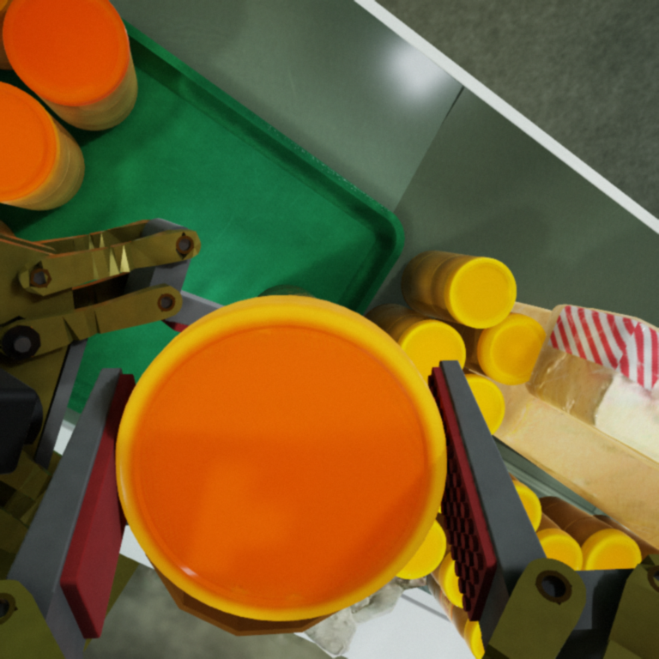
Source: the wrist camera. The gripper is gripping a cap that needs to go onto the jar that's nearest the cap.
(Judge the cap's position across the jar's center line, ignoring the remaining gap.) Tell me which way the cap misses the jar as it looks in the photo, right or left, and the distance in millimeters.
Right, 7.3 millimeters
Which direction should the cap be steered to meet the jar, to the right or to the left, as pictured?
It should be steered to the left.
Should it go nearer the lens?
No
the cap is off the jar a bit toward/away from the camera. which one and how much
toward, 21.0 mm
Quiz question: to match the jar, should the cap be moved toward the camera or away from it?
Away from it
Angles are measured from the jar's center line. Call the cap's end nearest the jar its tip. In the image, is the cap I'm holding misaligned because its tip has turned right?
Yes
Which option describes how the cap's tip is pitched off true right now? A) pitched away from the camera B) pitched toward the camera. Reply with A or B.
A
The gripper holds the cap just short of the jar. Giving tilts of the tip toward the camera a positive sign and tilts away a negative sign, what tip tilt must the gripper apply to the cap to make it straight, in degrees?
+3.5°
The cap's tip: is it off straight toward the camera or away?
Away, by 3.5°.
